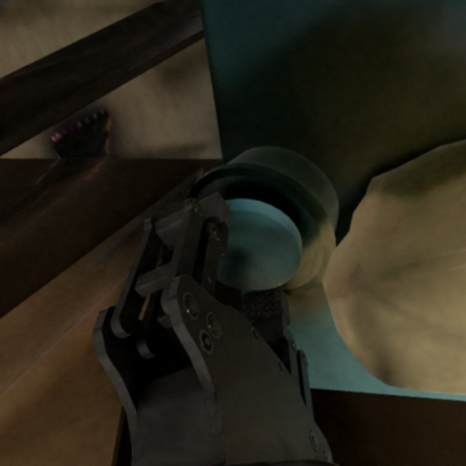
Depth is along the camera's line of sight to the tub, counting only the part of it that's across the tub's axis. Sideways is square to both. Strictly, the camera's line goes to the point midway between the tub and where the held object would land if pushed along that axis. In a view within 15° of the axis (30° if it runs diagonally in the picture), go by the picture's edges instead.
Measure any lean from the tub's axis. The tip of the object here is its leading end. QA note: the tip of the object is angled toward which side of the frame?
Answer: Left

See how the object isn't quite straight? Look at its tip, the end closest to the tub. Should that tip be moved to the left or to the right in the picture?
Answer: Right

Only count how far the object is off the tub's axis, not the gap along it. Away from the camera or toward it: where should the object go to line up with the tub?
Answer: Away from it

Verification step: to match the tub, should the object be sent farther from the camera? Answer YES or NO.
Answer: YES

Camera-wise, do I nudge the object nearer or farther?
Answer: farther
